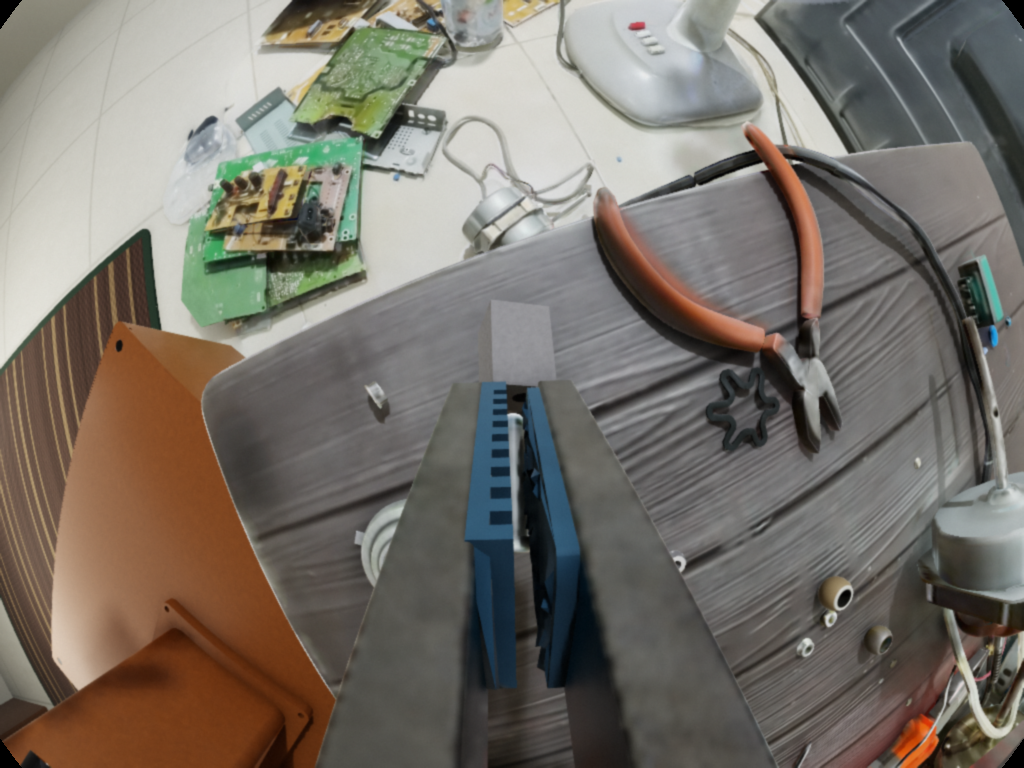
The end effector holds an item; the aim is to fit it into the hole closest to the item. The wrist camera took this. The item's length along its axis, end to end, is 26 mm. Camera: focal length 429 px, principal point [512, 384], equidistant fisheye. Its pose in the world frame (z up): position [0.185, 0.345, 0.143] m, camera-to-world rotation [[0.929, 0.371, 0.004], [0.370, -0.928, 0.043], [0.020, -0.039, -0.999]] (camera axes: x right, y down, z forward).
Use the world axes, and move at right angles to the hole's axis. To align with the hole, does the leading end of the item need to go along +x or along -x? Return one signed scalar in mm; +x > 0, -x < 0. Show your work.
Move right ≈ 2.5 mm, along [0.91, 0.42, 0.03]
Move to the far side ≈ 4.7 mm, along [0.19, -0.33, -0.92]
x: 2.5 × 0.91 + 4.7 × 0.19 = 3.2 mm
=> 3.2
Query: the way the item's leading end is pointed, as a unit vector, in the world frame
[-0.36, 0.85, -0.38]
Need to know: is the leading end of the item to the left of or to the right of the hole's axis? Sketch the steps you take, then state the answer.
Leading end at [512, 416], hole at [523, 397]
Gap along the axis ≈ 5.7 mm
Pushed straight in, it lands at [511, 389]
Its miss has a component of 12.1 px left
Scale that way ≈ 4.91 px/mm
Offset = 12.1 / 4.91 = 2.5 mm
=> Left
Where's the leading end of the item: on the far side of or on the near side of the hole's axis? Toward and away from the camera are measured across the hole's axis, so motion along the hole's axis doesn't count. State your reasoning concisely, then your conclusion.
Leading end at [512, 416], hole at [523, 397]
Gap along the axis ≈ 5.7 mm
Pushed straight in, it lands at [511, 389]
Its miss has a component of 9.2 px to the near side
Scale that way ≈ 1.93 px/mm
Offset = 9.2 / 1.93 = 4.8 mm
=> Near side
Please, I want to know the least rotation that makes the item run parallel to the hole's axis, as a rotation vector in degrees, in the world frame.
[0, 0, 1]
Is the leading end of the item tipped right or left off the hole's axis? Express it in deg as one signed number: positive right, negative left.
1
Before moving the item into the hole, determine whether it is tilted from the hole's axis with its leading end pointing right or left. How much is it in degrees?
Right, 1°
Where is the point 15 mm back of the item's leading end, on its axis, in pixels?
[514, 492]
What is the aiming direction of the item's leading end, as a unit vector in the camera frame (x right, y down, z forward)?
[-0.03, -0.91, 0.42]
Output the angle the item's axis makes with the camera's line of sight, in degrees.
69°
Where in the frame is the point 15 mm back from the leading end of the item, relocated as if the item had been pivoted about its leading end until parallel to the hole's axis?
[516, 492]
